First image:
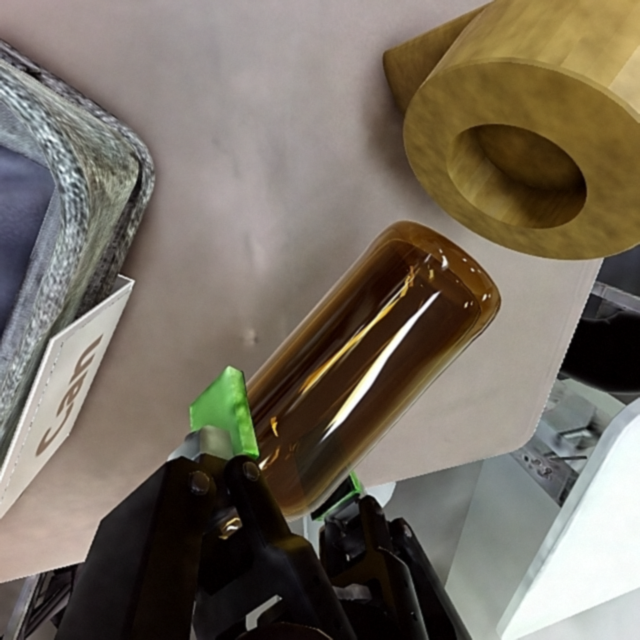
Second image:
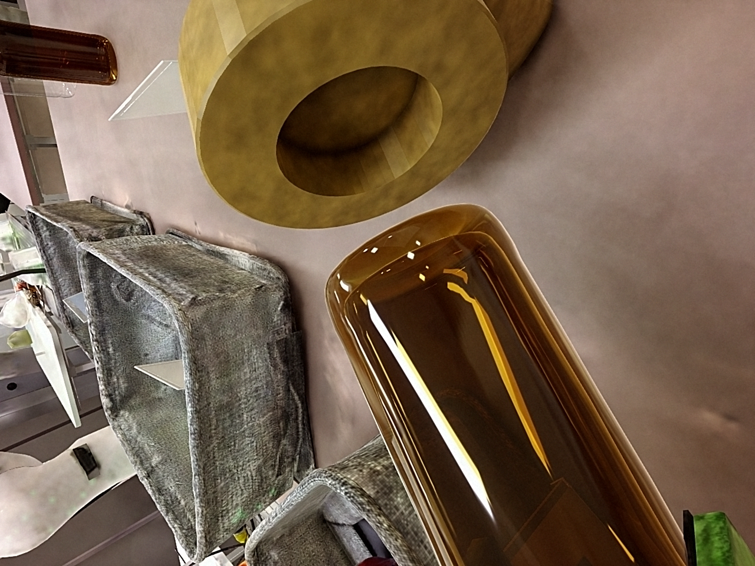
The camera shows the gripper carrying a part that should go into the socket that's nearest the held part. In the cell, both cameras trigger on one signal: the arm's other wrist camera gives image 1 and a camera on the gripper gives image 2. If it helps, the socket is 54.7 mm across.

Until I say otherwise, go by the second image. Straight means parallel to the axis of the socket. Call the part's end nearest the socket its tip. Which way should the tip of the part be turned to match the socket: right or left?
Right

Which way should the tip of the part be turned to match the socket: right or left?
Right

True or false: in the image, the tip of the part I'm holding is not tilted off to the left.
False

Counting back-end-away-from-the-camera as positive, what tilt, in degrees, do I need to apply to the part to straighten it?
-7 degrees

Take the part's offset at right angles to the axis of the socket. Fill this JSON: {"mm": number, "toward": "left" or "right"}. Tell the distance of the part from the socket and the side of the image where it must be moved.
{"mm": 0.7, "toward": "right"}
